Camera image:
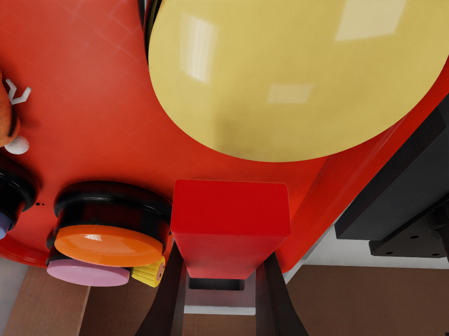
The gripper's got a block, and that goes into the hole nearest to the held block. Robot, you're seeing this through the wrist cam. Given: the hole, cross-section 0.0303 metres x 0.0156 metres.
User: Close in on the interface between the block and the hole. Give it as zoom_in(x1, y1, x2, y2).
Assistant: zoom_in(130, 140, 310, 320)
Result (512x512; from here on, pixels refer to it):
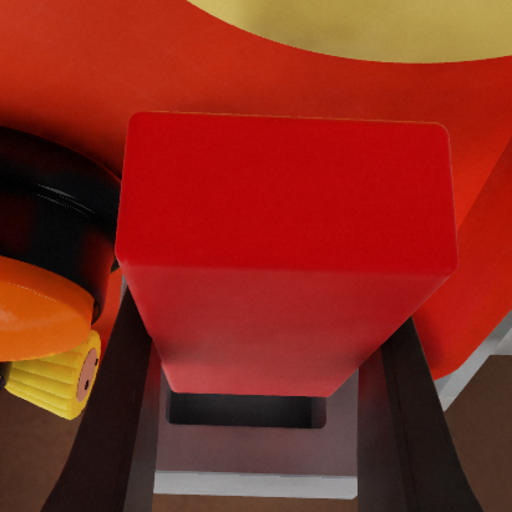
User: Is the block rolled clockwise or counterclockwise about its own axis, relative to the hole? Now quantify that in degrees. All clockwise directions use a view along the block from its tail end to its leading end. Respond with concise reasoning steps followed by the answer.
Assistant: Across its leading end, its midline runs from (172, 352) to (333, 356)
Matched to the hole, that would run from (172, 351) to (333, 357)
So it's rolled about 0°
So: 0 degrees
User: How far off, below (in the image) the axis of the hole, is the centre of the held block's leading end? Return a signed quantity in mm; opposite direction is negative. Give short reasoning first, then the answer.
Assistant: Leading end at (253, 354), hole at (247, 383)
Gap along the axis ≈ 15.1 mm
Pushed straight in, it lands at (248, 375)
Its miss has a component of 8.3 px toward the top of the picture
Scale that way ≈ 5.37 px/mm
Offset = 8.3 / 5.37 = 1.5 mm
So: -1.5
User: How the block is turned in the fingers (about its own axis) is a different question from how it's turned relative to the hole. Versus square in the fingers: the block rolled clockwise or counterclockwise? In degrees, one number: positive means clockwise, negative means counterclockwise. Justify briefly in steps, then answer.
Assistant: Across its leading end, its midline runs from (172, 352) to (333, 356)
Square in the fingers, that would run from (172, 352) to (333, 356)
So it's rolled about 0°
So: 0
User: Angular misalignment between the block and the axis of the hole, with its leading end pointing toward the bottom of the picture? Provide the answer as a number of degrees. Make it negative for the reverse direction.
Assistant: -6
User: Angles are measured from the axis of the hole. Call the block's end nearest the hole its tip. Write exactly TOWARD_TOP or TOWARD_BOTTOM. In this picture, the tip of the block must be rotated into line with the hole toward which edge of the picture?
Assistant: TOWARD_BOTTOM
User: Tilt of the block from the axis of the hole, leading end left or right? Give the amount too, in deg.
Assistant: Right, 2 degrees
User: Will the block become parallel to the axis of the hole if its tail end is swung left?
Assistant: No
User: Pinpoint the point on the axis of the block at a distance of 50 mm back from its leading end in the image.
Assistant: (266, 291)
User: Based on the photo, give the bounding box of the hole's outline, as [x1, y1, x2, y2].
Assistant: [164, 339, 326, 429]
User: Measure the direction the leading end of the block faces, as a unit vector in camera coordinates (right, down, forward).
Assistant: [-0.05, 0.44, 0.90]
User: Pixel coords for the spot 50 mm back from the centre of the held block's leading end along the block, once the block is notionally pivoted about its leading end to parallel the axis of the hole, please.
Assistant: (278, 251)
